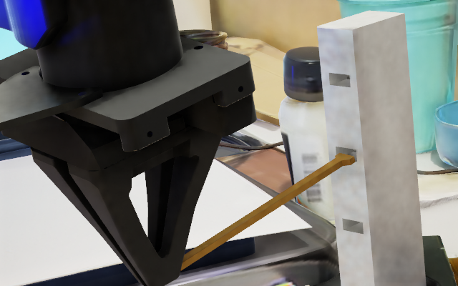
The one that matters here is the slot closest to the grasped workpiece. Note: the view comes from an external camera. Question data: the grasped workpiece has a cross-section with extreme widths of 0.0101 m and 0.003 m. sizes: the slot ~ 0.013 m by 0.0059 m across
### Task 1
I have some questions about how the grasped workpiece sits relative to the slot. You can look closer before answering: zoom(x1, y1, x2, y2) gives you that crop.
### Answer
zoom(280, 110, 400, 230)
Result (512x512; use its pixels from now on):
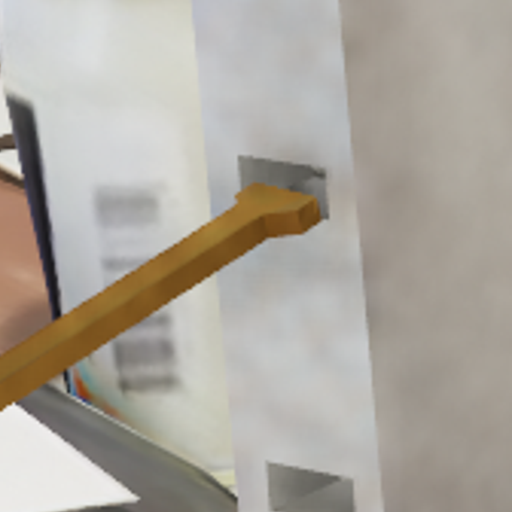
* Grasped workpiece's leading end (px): (288, 201)
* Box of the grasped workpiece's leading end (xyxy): [254, 181, 323, 221]
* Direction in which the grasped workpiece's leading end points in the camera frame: [0.74, -0.45, 0.51]
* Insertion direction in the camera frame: [0.71, -0.25, 0.65]
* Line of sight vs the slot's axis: 45°
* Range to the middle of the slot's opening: 74.4 cm
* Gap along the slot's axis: 3.1 mm
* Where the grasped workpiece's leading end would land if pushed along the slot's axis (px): (307, 193)
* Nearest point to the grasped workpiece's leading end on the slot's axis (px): (264, 194)
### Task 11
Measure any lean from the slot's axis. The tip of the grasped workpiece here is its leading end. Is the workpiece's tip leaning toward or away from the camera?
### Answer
It's leaning toward the camera.
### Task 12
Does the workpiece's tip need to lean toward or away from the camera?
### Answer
It needs to lean away from the camera.
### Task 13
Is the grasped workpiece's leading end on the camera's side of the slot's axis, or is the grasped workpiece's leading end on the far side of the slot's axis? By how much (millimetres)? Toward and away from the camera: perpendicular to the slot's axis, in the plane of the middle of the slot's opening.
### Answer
Camera's side, 3.1 mm
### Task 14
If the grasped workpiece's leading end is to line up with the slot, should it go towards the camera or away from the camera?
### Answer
Away
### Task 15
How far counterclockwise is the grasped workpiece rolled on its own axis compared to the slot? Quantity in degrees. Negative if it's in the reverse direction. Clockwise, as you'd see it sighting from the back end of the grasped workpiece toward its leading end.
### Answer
-1
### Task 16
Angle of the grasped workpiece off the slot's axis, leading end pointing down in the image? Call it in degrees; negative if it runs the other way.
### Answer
-10
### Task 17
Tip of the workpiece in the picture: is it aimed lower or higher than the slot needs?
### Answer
higher
